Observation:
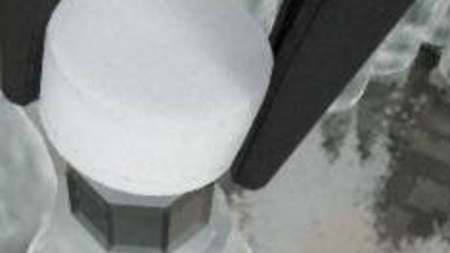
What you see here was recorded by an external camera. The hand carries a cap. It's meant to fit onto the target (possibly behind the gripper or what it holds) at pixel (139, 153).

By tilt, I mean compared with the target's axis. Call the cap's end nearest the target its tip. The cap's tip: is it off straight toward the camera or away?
Away, by 4°.
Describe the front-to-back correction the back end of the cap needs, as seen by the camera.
Leaning away from the camera
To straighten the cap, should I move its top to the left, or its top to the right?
Top to the left
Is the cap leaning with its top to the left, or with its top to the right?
Top to the right
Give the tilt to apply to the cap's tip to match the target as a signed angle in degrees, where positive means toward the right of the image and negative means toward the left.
+10°
